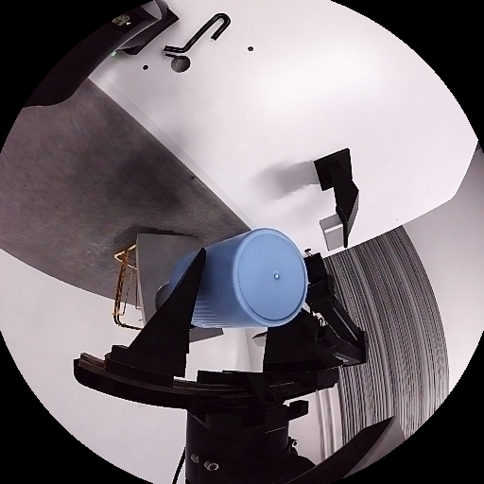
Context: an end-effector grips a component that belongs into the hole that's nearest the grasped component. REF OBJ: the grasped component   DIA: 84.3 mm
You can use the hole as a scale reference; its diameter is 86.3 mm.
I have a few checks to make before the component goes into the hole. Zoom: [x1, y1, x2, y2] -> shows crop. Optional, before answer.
[70, 180, 310, 420]
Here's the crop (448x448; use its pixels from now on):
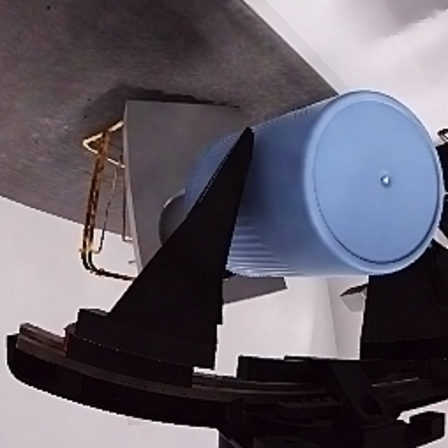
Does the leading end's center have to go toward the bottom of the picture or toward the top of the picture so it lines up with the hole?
Up
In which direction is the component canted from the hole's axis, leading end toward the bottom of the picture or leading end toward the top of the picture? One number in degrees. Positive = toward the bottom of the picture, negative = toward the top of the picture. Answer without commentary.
-15.4
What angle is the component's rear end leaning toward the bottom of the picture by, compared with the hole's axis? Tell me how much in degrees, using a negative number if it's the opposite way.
15.4
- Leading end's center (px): (257, 202)
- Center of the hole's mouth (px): (208, 231)
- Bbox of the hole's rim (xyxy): [159, 185, 254, 281]
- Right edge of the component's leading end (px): (320, 218)
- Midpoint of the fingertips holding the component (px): (323, 165)
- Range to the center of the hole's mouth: 29.2 cm
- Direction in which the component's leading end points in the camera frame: [-0.52, 0.29, 0.80]
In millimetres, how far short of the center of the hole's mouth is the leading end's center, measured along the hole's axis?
Unclear at this size: about 93 to 124 mm. A closer look would settle it.
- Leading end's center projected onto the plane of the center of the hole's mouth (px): (205, 241)
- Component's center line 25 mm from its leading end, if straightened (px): (277, 187)
